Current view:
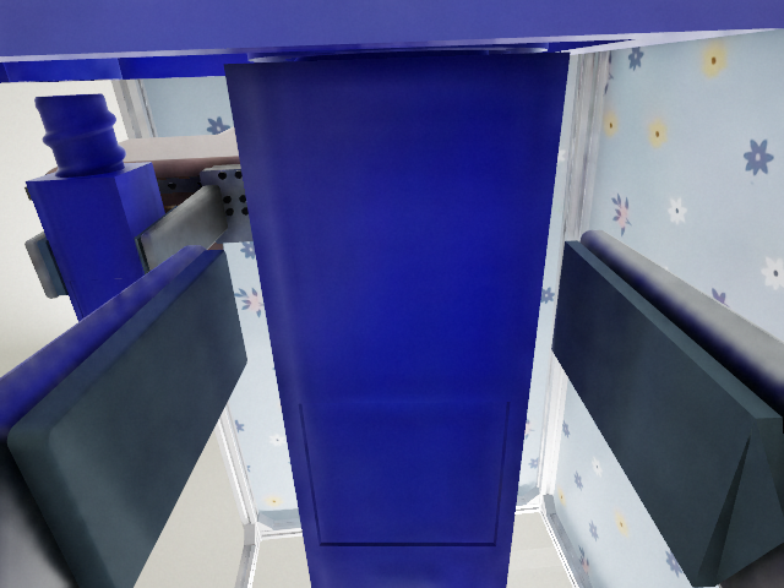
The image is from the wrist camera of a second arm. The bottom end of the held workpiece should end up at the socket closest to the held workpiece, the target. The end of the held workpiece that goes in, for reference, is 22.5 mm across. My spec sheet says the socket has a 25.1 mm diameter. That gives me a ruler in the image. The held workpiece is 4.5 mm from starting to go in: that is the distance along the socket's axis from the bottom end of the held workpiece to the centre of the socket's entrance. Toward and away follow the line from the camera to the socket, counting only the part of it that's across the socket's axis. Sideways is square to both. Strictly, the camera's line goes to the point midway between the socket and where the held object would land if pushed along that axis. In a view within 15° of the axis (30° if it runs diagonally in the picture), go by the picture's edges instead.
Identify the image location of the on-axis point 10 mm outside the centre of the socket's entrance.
[78, 112]

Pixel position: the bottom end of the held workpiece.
[69, 95]

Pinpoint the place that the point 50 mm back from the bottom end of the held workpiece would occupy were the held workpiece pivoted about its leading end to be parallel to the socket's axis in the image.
[111, 235]

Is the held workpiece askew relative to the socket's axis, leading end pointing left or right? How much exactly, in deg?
left, 1 degree

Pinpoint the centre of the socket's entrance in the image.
[69, 80]

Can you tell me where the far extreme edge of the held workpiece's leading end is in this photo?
[69, 94]

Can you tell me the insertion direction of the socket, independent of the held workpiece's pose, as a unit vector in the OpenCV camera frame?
[-0.03, -0.90, -0.43]

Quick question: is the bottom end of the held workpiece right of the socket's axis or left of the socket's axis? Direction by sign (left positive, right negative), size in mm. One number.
1.1

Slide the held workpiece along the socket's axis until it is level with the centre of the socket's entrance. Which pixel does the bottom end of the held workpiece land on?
[65, 80]

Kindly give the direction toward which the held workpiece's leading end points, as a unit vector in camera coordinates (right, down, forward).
[-0.04, -0.90, -0.43]

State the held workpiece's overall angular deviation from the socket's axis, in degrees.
1 degree
